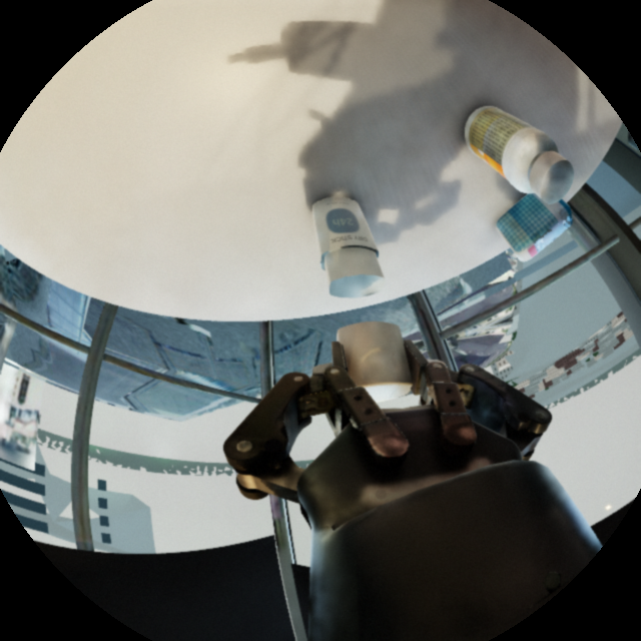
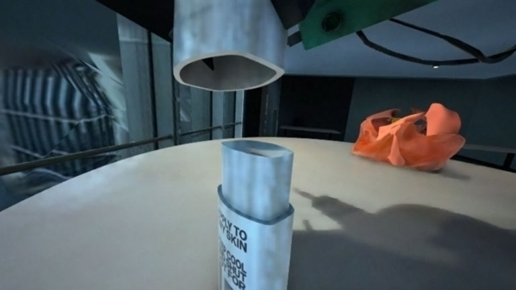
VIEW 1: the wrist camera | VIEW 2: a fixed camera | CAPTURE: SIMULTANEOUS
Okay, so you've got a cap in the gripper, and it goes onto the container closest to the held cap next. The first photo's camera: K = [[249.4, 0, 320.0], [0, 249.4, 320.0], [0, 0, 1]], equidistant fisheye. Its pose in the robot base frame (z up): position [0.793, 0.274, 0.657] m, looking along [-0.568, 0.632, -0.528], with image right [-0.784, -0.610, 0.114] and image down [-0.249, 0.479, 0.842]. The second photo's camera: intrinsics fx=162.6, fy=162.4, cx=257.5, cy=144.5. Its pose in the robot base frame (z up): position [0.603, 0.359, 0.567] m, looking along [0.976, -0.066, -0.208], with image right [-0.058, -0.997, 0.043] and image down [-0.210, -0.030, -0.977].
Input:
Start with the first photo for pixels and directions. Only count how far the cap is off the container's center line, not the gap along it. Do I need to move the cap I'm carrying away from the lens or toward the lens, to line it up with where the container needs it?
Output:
I need to move it toward the lens.
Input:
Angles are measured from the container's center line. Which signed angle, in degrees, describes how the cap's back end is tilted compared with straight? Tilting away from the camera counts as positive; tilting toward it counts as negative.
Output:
-7°
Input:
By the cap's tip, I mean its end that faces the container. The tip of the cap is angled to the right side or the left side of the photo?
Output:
It is angled to the right side.
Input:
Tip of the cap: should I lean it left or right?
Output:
Left.
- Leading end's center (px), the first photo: [368, 334]
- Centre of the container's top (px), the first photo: [357, 287]
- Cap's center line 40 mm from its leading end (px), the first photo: [376, 386]
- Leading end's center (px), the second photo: [223, 79]
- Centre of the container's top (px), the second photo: [254, 145]
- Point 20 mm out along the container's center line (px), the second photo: [255, 103]
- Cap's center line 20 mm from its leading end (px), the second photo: [225, 19]
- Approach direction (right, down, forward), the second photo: [-0.04, 0.98, 0.21]
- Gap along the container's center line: 27.4 mm
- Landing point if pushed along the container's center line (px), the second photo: [223, 153]
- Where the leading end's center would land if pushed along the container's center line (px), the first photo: [360, 302]
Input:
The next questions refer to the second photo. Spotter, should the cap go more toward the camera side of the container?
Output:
No
